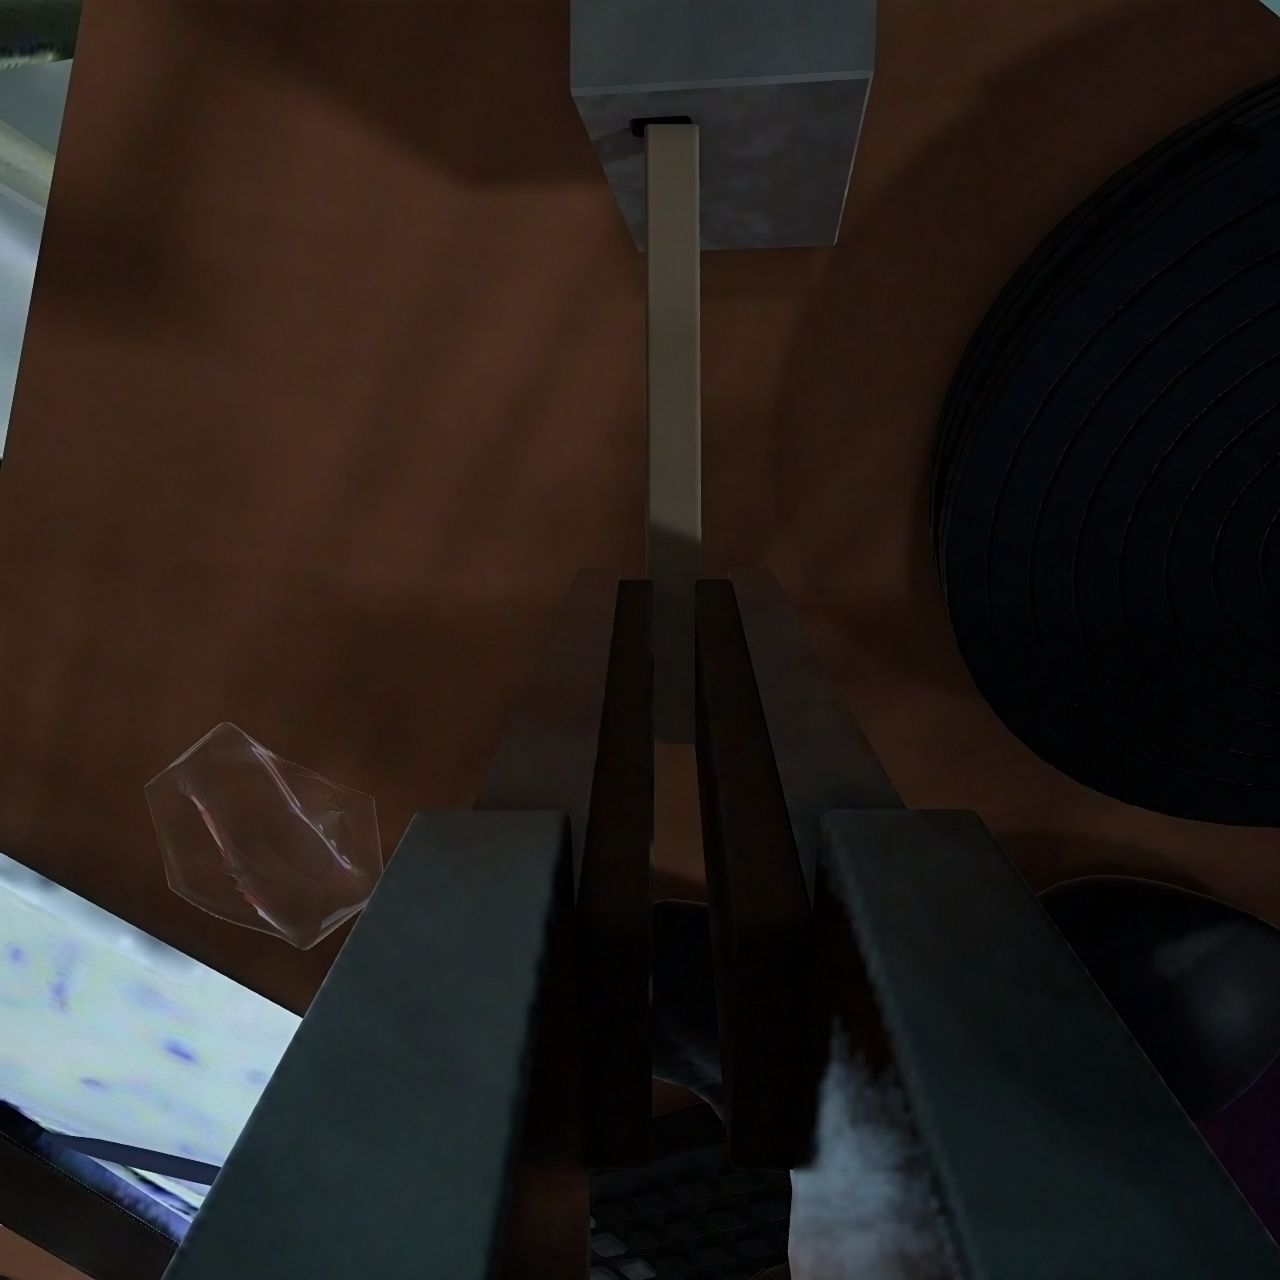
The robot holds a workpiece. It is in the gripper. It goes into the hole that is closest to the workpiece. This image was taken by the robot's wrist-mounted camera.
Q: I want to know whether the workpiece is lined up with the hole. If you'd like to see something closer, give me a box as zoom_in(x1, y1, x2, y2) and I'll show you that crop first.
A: zoom_in(470, 40, 880, 450)
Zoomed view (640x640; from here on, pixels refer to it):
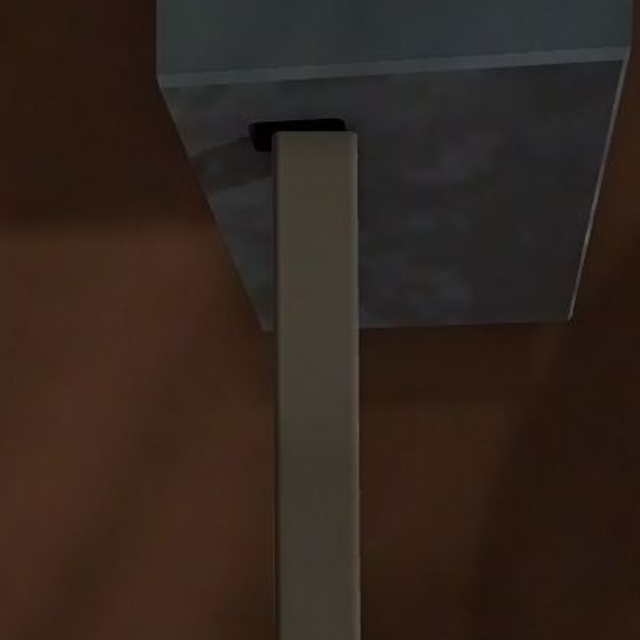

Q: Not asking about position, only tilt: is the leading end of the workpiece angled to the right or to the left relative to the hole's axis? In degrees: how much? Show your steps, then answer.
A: Leading end at (314, 146)
20 mm back along its center line: (315, 479)
If it were straight, that would be at (309, 491)
The difference has a component of 6.0 px to the right
At about 16.65 px/mm, that's 6.0 / 16.65 = 0.4 mm
Its rear end leans asin(0.4 / 20) = 1° that way, so its leading end points to the left
Answer: left, 1 degree

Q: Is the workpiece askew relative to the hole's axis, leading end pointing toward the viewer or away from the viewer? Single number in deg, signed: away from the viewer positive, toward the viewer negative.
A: 7

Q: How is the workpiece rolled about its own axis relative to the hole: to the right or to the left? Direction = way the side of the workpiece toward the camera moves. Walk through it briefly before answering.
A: Across its leading end, its midline runs from (272, 146) to (356, 146)
Matched to the hole, that would run from (272, 150) to (356, 142)
So it's rolled about 8° to the right
Answer: right

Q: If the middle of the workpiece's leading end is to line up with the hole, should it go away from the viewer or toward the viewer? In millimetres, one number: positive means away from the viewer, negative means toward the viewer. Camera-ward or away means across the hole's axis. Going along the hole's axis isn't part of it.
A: -0.2

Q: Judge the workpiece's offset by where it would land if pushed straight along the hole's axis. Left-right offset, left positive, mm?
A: -0.9 mm

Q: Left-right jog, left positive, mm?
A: 0.9 mm

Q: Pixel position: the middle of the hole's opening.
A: (298, 135)

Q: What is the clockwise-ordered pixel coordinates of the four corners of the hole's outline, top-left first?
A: (246, 123), (343, 117), (348, 147), (255, 152)

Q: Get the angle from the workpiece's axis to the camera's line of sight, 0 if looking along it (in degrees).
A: 59 degrees

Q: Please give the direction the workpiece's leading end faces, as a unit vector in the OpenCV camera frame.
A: [0.00, -1.00, 0.03]

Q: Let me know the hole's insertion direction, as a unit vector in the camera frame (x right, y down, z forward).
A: [0.01, -1.00, -0.10]

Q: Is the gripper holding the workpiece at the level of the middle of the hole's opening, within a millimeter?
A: yes

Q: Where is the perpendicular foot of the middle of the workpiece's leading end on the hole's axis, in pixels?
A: (298, 144)

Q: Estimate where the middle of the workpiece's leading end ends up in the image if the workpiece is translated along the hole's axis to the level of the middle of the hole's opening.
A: (314, 137)
